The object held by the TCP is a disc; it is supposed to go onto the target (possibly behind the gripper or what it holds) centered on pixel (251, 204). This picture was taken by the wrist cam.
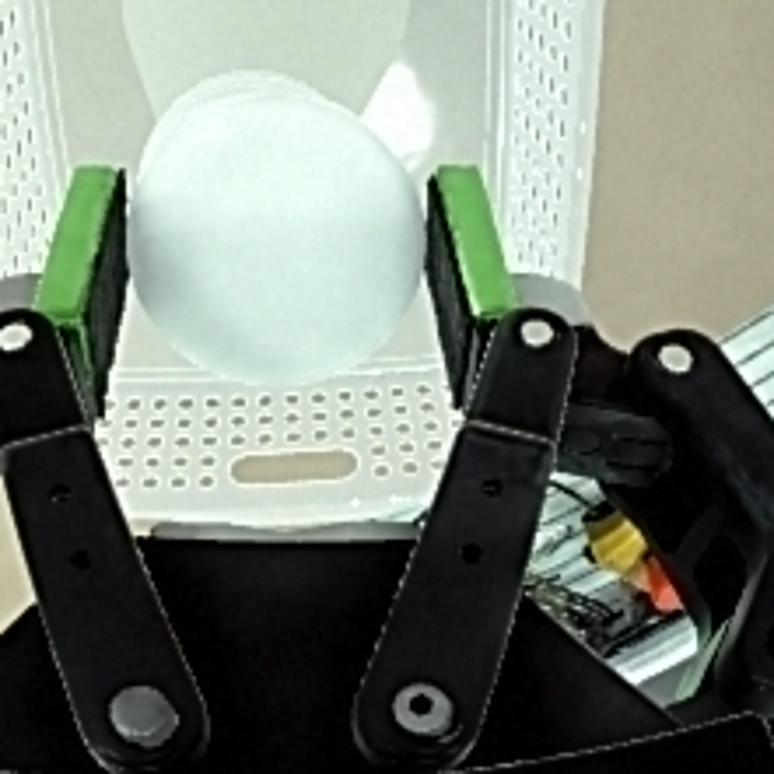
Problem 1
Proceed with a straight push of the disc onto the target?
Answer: Not yet. Swing the disc's back end 17° farther from the camera, pivoting on its leading end. Shift the disc 5.0 mm left. Then slide it straight on.
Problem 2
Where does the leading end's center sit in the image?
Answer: x=276, y=232
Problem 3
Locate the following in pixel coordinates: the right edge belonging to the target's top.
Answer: x=368, y=208
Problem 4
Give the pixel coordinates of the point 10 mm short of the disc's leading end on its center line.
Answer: x=275, y=243
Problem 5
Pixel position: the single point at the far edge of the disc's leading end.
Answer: x=271, y=365
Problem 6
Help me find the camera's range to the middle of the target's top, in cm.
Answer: 17.7 cm
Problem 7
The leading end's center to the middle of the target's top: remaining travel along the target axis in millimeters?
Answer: 10.1 mm
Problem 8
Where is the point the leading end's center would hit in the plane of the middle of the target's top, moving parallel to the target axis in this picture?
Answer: x=276, y=207
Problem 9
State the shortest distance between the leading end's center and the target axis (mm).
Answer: 5.0
